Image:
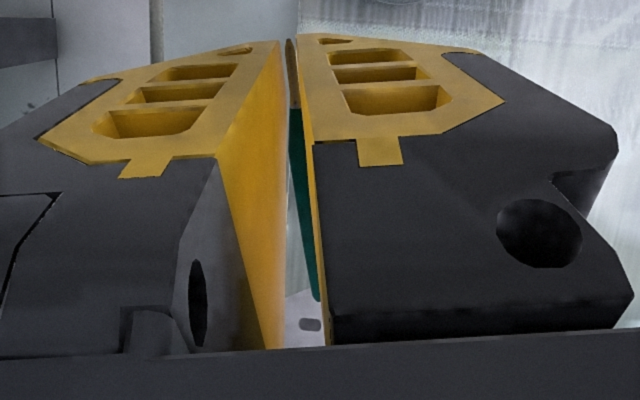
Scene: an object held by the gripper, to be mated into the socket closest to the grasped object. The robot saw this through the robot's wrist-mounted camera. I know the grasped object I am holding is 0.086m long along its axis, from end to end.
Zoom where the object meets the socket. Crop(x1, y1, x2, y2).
crop(270, 230, 390, 350)
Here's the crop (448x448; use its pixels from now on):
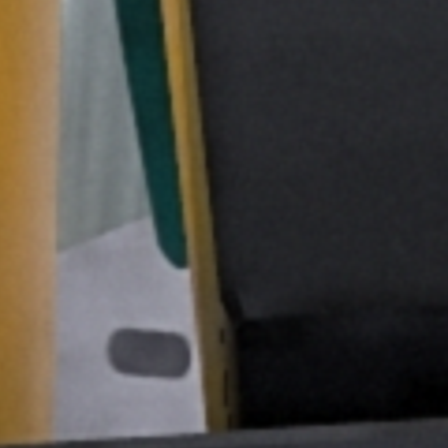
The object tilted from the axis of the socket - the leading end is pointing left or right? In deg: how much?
15 deg right
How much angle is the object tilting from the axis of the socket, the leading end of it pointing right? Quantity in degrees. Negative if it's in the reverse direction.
15
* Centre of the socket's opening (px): (150, 353)
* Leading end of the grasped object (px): (182, 260)
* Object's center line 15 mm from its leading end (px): (168, 148)
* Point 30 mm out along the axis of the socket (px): (225, 150)
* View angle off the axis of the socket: 32 deg
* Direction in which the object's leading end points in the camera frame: [0.07, 0.69, 0.72]
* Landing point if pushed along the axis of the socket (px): (148, 352)
